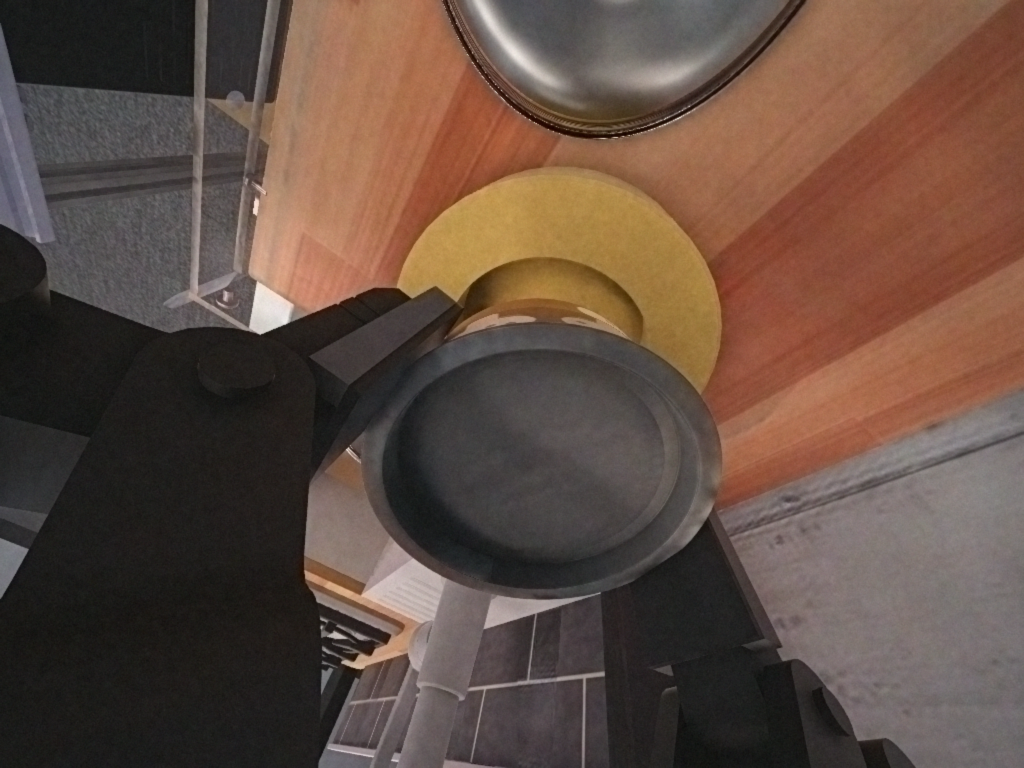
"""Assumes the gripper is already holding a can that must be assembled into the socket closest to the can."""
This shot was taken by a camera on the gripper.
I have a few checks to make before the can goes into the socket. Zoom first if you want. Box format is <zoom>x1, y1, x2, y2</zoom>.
<zoom>410, 120, 880, 590</zoom>
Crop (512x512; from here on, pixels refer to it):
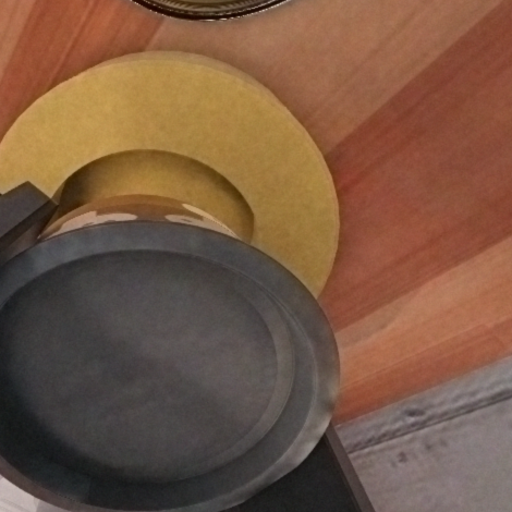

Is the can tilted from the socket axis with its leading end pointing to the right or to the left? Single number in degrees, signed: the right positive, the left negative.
-7

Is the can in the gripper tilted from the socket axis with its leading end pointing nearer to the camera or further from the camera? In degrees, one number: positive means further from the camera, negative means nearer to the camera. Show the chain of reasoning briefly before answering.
Leading end at [135, 317]
30 mm back along its center line: [137, 405]
If it were straight, that would be at [113, 422]
The difference has a component of 18.6 px nearer to the camera
At about 3.2 px/mm, that's 18.6 / 3.2 = 5.8 mm
Its tail end leans asin(5.8 / 30) = 11° that way, so its leading end points further from the camera
Answer: 11

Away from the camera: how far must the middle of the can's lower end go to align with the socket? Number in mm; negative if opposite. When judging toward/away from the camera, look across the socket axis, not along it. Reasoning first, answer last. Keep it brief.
Leading end at [135, 317], socket at [144, 261]
Gap along the axis ≈ 24.6 mm
Pushed straight in, it lands at [146, 263]
Its miss has a component of 2.2 px further from the camera
Scale that way ≈ 2.78 px/mm
Offset = 2.2 / 2.78 = 0.8 mm
Answer: -0.8
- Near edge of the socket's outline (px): [167, 151]
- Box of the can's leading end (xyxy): [14, 193, 261, 407]
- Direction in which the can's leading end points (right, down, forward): [0.05, -0.45, 0.89]
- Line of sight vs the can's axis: 31°
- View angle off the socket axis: 33°
